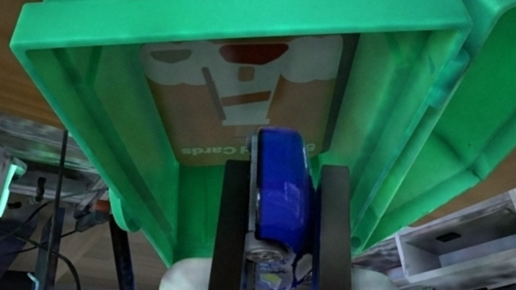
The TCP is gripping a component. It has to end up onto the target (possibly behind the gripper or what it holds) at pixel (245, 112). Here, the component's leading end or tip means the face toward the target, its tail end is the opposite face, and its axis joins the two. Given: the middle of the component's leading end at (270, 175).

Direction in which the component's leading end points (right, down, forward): [0.03, -0.85, 0.52]
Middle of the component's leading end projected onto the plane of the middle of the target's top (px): (264, 115)
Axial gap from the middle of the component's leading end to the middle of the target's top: 23.7 mm
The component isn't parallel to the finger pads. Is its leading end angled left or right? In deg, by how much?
Left, 3°
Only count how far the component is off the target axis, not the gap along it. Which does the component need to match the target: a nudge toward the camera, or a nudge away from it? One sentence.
It needs a nudge toward the camera.
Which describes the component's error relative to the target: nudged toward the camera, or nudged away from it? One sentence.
It's nudged away from the camera.
